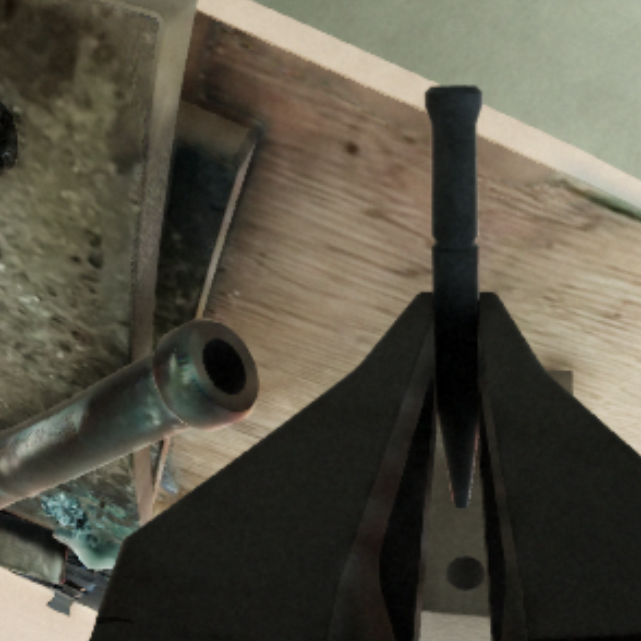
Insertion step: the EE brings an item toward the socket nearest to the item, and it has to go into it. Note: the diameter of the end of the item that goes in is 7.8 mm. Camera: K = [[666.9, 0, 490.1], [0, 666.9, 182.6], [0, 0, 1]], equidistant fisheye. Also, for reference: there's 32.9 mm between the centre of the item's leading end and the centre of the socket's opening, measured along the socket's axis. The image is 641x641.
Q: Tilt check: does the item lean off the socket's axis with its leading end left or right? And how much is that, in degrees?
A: left, 1 degree

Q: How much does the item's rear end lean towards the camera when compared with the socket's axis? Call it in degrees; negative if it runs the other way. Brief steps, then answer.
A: Leading end at (461,503)
50 mm back along its center line: (456,258)
If it were straight, that would be at (452,318)
The difference has a component of 75.9 px farther from the camera
At about 4.26 px/mm, that's 75.9 / 4.26 = 17.8 mm
Its rear end leans asin(17.8 / 50) = 21° that way, so its leading end points closer to the camera
So: -21

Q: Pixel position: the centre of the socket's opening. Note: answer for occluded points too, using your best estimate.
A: (465,573)

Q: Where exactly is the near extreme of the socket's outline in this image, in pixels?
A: (466,590)

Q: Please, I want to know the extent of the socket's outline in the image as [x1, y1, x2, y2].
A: [445, 556, 485, 590]

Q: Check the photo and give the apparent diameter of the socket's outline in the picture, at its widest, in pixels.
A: 39 px

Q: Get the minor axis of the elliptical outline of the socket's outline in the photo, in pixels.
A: 33 px

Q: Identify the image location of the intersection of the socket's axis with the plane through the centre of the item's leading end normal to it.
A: (461,503)

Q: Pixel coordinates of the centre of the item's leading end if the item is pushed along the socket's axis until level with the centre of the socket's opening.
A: (465,573)
